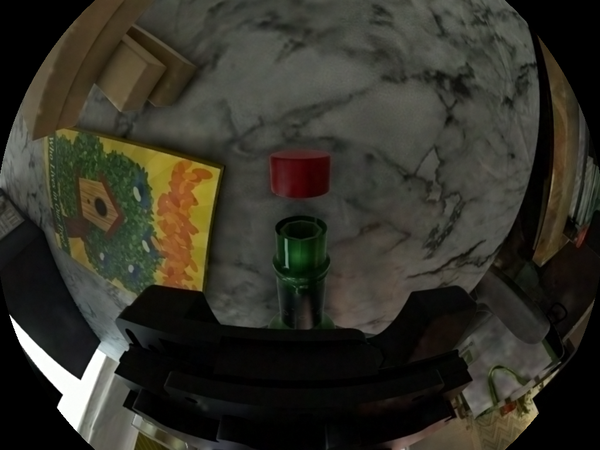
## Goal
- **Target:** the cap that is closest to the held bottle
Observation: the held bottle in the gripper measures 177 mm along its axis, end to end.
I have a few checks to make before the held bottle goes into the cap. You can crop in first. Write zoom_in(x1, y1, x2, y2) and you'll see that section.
zoom_in(190, 150, 400, 360)
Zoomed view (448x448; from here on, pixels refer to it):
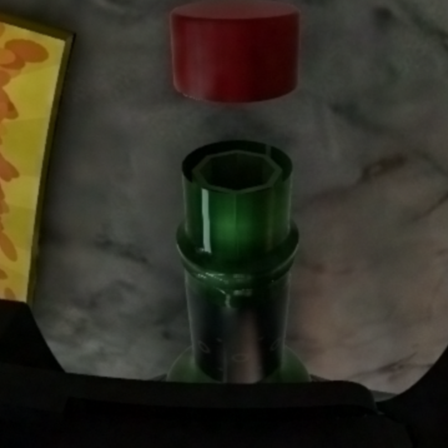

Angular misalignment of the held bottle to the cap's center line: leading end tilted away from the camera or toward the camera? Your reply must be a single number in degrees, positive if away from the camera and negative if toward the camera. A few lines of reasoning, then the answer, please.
Leading end at [237, 164]
50 mm back along its center line: [238, 329]
If it were straight, that would be at [239, 327]
The difference has a component of 1.7 px toward the camera
At about 2.83 px/mm, that's 1.7 / 2.83 = 0.6 mm
Its rear end leans asin(0.6 / 50) = 1° that way, so its leading end points away from the camera
Final answer: 1

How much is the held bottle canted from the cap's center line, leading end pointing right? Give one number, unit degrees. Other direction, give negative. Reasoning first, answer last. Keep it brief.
Leading end at [237, 164]
50 mm back along its center line: [238, 329]
If it were straight, that would be at [239, 327]
The difference has a component of 0.8 px left
At about 3.75 px/mm, that's 0.8 / 3.75 = 0.2 mm
Its rear end leans asin(0.2 / 50) = 0° that way
Final answer: 0
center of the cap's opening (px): [236, 80]
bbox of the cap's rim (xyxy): [176, 63, 296, 102]
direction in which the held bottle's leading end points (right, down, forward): [-0.01, -0.88, -0.47]
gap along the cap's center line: 17.0 mm
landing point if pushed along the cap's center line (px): [236, 83]
